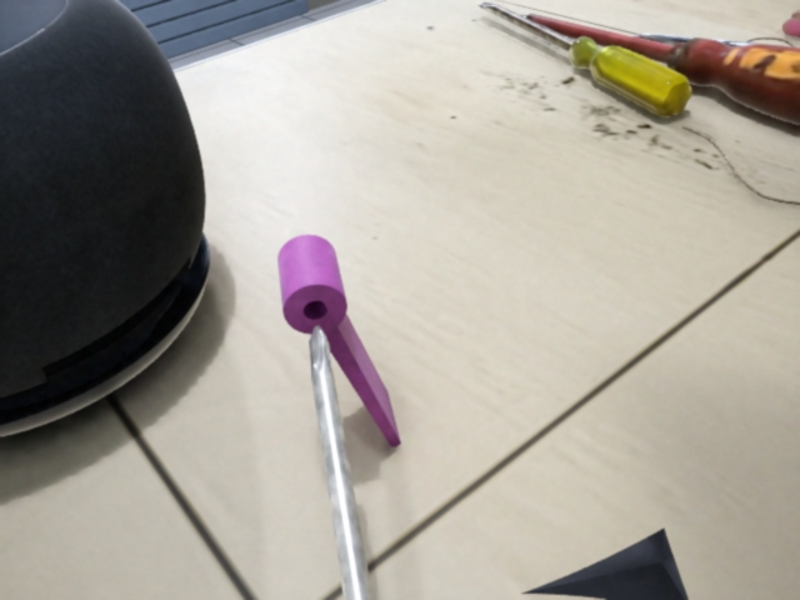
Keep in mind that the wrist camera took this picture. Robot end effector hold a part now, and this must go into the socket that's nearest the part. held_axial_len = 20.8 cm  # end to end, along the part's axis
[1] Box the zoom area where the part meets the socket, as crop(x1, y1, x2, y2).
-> crop(250, 260, 390, 400)
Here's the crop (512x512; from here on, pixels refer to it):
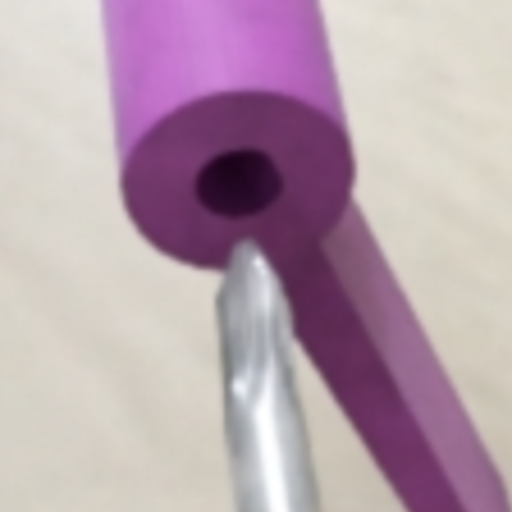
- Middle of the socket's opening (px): (240, 183)
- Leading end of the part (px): (244, 244)
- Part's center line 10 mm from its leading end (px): (262, 358)
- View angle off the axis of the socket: 38 degrees
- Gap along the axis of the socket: 7.0 mm
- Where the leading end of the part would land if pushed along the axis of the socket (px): (234, 184)
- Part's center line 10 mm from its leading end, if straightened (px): (260, 337)

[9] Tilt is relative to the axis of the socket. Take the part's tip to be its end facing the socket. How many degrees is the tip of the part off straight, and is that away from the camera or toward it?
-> 12°, toward the camera

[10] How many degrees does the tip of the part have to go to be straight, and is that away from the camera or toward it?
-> 12°, away from the camera
